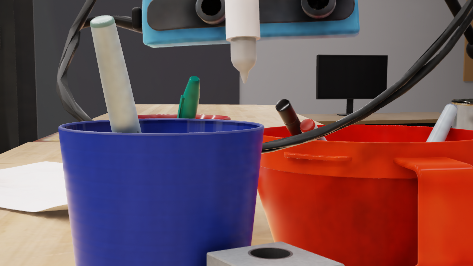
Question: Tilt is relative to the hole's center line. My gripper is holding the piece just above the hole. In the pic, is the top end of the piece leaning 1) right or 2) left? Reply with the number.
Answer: 2

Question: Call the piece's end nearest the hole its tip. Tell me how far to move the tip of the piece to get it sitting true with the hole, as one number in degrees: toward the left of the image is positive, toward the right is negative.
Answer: 3.0°

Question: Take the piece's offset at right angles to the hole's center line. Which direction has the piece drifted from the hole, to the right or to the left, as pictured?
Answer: It has drifted to the left.

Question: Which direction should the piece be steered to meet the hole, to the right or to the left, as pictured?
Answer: It should be steered to the right.

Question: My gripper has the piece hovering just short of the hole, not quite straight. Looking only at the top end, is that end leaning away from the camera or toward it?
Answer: Away from the camera.

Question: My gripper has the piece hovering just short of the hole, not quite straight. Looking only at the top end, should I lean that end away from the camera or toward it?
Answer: Toward the camera.

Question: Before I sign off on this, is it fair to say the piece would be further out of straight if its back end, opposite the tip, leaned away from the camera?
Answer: Yes
